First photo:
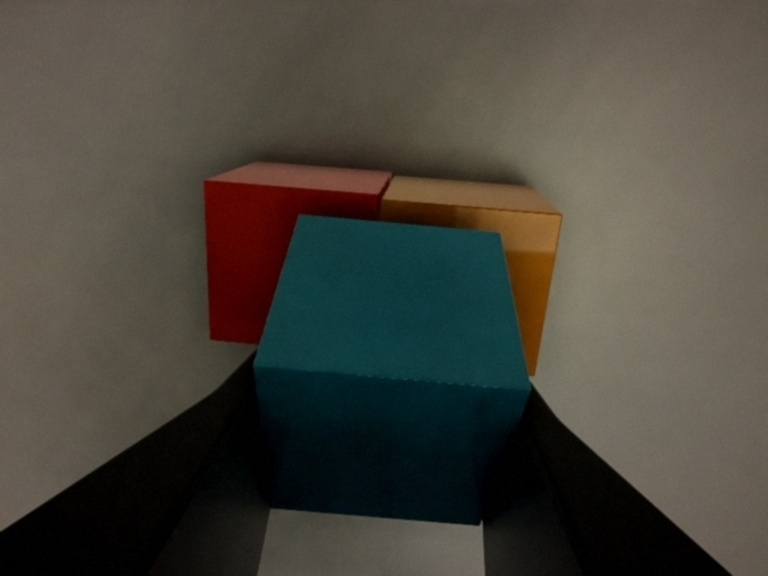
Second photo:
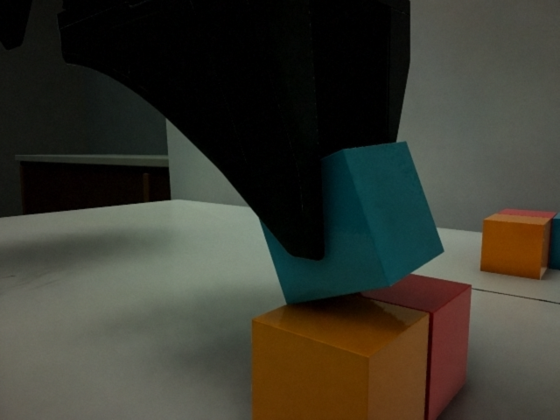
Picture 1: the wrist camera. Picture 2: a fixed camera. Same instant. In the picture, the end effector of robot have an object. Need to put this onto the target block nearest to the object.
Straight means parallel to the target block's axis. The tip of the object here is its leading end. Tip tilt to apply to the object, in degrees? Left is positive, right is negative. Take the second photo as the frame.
+19.9°

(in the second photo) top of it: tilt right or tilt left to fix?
right

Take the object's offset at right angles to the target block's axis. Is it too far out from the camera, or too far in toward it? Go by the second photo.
Too far out from the camera, 14 mm.

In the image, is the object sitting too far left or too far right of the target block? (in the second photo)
Right

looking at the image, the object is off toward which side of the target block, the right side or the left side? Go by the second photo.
the right side

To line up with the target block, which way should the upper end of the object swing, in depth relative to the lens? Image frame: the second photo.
Toward the lens

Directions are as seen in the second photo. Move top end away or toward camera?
toward
